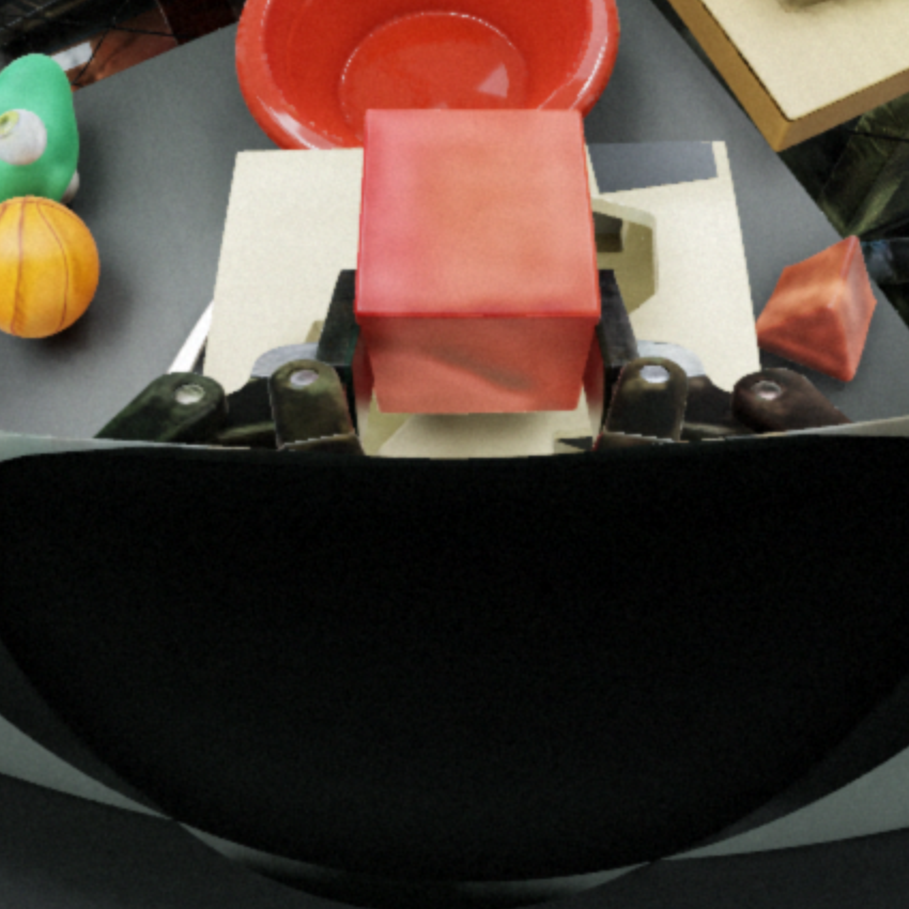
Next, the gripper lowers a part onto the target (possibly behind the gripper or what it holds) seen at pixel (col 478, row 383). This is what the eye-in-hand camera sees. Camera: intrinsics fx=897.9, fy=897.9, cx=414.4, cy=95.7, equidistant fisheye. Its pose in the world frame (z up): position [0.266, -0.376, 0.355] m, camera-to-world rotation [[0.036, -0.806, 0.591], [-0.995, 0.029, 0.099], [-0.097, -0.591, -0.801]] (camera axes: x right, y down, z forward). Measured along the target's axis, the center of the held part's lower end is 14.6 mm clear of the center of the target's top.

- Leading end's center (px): (476, 320)
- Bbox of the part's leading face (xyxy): [377, 229, 578, 416]
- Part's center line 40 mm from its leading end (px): (469, 240)
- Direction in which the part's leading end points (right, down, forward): [0.09, 0.61, 0.79]
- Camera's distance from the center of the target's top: 22.5 cm
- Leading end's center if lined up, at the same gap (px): (476, 364)
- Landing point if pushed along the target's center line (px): (478, 341)
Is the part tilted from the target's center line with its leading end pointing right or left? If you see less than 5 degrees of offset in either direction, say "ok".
ok
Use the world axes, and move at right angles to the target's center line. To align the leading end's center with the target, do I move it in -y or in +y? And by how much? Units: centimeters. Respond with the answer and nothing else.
0.0 cm
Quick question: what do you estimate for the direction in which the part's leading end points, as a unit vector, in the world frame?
[-0.02, 0.00, -1.00]
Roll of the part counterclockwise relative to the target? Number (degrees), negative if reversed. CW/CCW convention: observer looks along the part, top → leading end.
+1
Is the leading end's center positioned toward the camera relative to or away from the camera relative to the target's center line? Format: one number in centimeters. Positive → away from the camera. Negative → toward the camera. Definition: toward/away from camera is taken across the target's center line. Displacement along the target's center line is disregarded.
+1.1
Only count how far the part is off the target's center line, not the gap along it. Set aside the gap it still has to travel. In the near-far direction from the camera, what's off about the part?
It's too far from the camera.
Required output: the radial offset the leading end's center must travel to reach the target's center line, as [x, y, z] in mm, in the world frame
[-11.2, -0.1, 0.0]
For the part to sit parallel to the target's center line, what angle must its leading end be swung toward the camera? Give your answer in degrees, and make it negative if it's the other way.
-1
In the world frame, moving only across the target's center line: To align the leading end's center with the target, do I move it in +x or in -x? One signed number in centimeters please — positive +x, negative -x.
-1.1
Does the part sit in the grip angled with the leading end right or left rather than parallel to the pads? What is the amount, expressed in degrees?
Right, 2 degrees
